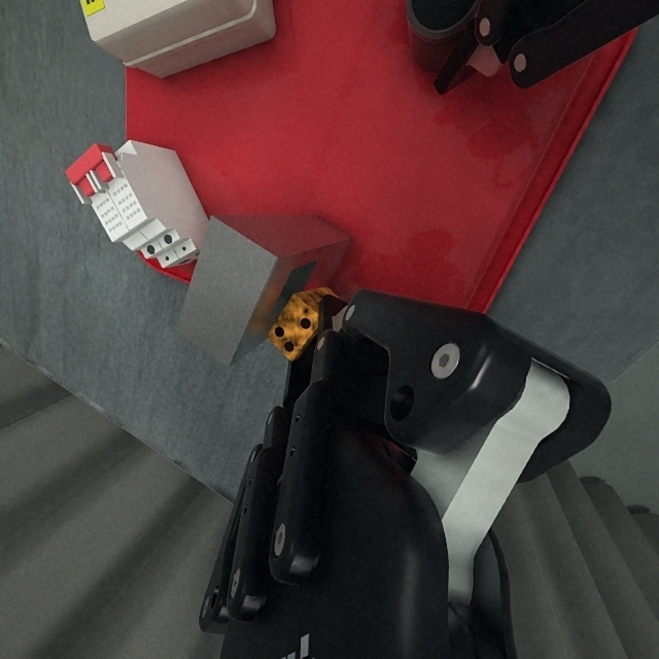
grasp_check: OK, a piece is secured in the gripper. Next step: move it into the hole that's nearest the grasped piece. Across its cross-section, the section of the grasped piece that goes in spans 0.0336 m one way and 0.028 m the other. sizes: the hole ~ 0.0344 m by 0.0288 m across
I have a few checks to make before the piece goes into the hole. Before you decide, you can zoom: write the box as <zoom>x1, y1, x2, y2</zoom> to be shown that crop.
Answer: <zoom>220, 210, 380, 370</zoom>
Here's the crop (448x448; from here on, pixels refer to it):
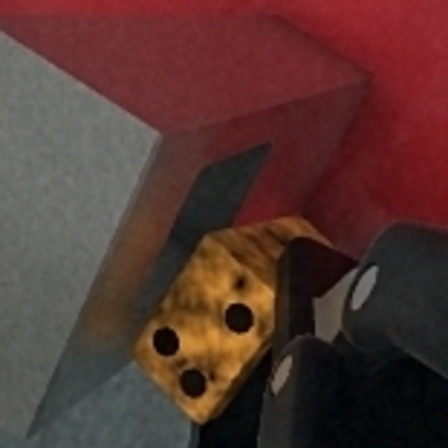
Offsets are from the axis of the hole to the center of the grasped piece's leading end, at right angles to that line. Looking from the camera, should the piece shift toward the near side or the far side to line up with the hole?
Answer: Near side
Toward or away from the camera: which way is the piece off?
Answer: Away from the camera
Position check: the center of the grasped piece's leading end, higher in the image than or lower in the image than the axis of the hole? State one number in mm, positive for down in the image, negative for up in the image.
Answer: 8
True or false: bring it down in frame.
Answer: False
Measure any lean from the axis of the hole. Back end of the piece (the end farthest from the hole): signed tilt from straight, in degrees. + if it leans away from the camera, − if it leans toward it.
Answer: -7°
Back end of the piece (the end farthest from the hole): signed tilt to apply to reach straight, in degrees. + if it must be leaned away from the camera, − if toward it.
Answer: 7°
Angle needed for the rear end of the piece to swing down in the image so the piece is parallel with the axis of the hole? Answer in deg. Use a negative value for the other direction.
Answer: -10
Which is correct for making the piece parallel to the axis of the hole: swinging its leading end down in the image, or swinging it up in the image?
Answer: Down
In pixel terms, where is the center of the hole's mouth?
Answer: [207, 222]
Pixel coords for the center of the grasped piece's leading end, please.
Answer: [216, 279]
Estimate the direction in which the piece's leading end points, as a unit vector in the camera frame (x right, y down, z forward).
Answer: [-0.71, -0.67, 0.20]
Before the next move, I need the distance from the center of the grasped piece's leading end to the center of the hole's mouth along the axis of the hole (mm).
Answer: 6 mm
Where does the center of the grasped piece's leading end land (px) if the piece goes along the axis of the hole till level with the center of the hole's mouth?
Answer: [190, 262]
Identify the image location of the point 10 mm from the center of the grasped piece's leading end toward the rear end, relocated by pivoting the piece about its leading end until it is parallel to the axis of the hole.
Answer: [262, 309]
